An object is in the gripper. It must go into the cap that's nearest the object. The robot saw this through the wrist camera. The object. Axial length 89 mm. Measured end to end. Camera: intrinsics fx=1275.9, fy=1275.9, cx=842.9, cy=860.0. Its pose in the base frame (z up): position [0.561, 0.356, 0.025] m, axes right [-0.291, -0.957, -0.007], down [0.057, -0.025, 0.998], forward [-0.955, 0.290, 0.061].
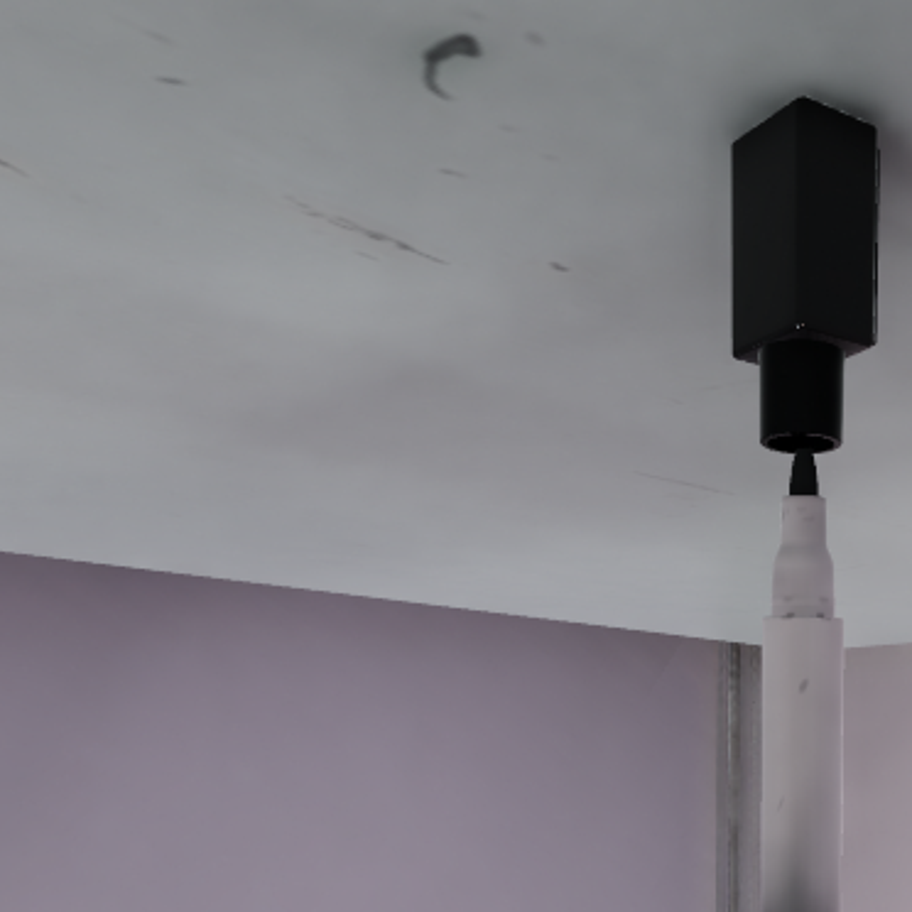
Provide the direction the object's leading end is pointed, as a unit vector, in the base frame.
[0.10, -0.03, -0.99]
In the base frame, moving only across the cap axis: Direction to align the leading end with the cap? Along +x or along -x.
-x
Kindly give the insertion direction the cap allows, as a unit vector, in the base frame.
[0.00, 0.00, -1.00]
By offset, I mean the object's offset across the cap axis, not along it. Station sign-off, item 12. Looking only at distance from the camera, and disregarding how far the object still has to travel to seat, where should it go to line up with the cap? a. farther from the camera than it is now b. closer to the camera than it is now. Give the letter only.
a
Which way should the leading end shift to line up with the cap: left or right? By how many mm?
left, 0.3 mm
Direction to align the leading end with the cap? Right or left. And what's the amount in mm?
left, 0.3 mm
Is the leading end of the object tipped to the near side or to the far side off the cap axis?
near side
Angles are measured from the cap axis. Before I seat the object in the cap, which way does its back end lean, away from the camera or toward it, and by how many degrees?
Away from the camera, by 6 degrees.
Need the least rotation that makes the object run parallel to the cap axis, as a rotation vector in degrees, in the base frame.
[2, 5, 0]
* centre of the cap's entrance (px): (801, 443)
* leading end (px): (804, 447)
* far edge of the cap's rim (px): (801, 452)
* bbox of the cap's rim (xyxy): [767, 434, 834, 452]
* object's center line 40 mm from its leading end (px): (801, 813)
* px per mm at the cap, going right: 9.0
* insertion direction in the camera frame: [0.01, -1.00, -0.06]
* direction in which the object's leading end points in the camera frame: [0.01, -0.99, -0.16]
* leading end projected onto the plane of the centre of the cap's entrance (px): (804, 436)
